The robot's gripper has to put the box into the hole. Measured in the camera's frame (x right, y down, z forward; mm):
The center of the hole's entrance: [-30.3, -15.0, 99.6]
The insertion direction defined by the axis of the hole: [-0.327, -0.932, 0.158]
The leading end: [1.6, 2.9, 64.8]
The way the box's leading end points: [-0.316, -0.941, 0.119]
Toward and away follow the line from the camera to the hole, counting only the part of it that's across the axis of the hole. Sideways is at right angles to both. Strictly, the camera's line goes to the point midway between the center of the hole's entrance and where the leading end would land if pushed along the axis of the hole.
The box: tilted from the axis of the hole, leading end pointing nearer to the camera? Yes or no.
yes

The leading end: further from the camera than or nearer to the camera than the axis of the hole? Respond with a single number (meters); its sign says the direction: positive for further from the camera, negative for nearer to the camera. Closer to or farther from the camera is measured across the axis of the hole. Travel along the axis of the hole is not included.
-0.033

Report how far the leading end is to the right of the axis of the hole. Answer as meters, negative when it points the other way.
0.020
